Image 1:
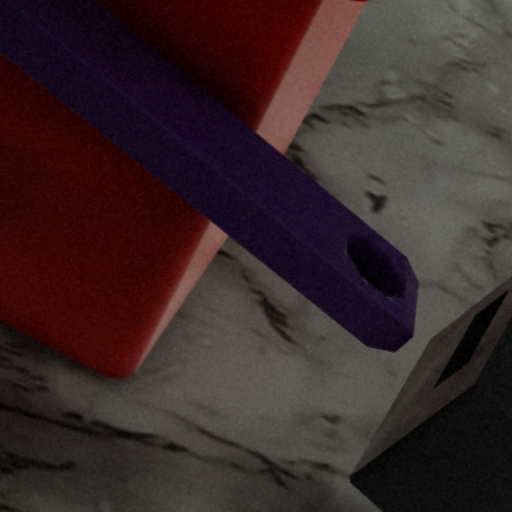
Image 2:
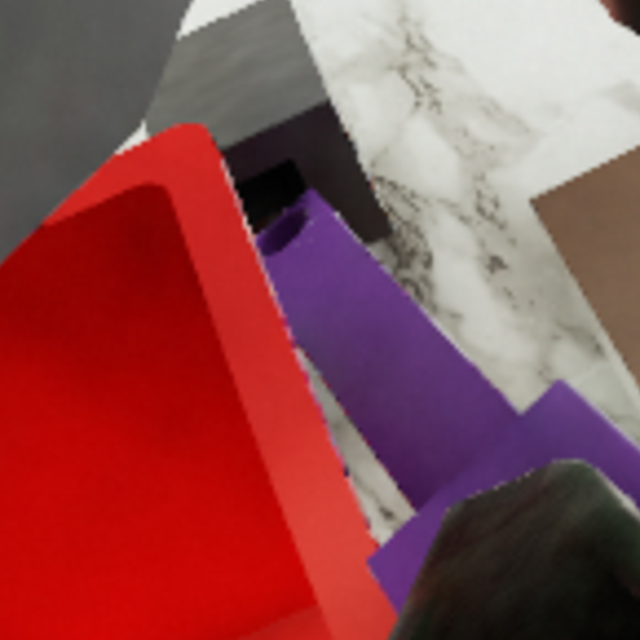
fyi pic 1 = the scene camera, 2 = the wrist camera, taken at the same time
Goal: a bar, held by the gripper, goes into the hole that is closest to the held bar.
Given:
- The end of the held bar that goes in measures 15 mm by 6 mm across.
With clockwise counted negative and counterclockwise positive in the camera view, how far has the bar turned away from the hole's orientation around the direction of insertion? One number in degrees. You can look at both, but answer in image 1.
+15.3°
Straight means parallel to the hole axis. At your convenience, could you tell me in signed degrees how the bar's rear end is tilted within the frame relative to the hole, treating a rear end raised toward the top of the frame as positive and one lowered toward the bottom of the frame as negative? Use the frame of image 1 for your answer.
-3.3°
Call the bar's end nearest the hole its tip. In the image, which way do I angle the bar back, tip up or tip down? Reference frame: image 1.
Tip down
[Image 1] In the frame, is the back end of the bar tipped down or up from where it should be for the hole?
down
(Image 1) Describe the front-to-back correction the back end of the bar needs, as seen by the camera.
Leaning away from the camera
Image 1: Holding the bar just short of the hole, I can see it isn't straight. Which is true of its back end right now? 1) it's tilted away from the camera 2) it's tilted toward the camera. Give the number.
2
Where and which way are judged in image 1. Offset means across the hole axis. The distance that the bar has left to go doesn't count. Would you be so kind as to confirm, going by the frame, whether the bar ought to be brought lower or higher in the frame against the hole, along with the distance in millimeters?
Higher, 3.6 mm
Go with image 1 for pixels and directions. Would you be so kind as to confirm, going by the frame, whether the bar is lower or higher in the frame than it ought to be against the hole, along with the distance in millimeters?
Lower, 3.6 mm
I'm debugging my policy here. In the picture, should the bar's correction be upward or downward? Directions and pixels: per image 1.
Upward
